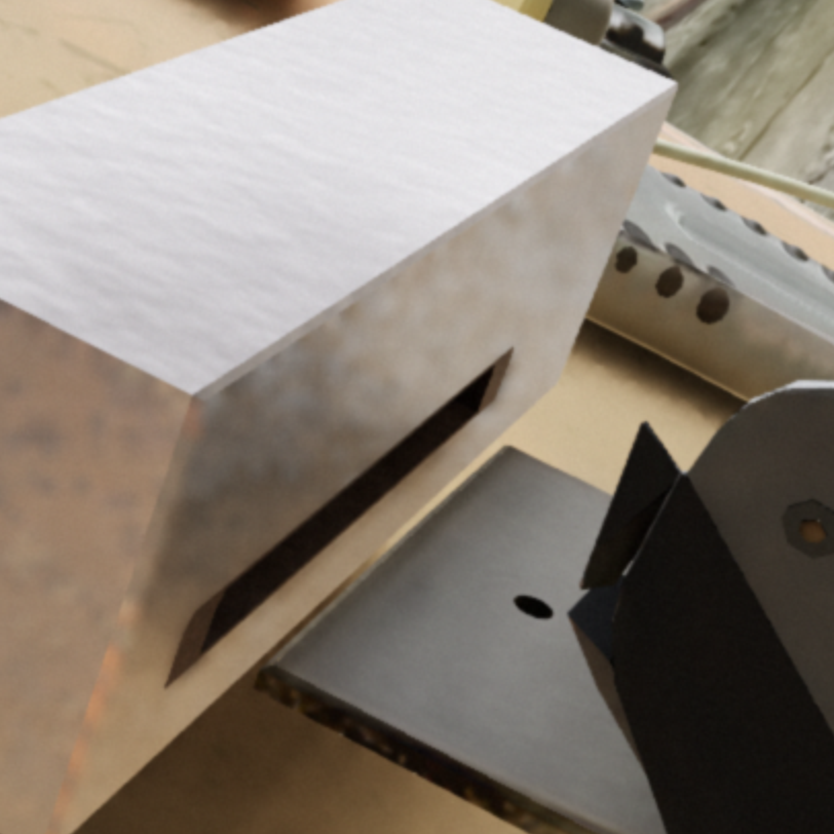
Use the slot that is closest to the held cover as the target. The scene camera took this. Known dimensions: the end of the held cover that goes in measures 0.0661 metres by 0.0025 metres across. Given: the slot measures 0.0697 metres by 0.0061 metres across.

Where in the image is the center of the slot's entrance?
(368, 489)

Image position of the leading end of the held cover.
(393, 547)

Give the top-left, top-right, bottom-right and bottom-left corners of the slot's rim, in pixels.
(221, 593), (497, 362), (477, 411), (199, 655)

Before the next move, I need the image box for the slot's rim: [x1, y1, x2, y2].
[199, 362, 497, 655]

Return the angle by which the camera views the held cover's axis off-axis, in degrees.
79°

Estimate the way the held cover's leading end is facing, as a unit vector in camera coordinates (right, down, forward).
[-0.87, -0.44, 0.23]

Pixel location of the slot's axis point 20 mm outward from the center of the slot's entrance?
(557, 584)

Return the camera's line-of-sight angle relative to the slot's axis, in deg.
78°

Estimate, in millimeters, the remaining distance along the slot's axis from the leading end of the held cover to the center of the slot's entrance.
3.8 mm

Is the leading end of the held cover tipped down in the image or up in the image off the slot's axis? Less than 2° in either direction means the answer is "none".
none

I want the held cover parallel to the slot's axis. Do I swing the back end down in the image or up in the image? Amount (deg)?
0°

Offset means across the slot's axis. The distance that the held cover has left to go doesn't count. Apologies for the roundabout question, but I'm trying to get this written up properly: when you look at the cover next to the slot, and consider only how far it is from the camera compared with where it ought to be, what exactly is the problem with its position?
It's too far from the camera

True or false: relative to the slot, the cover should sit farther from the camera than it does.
False

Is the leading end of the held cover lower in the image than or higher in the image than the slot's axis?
Lower

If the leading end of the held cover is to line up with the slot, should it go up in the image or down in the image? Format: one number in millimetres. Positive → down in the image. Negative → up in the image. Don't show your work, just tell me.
-3.8

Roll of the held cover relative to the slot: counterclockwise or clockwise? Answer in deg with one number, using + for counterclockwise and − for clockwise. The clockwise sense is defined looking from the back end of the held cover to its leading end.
-1

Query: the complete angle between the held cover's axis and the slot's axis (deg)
0°
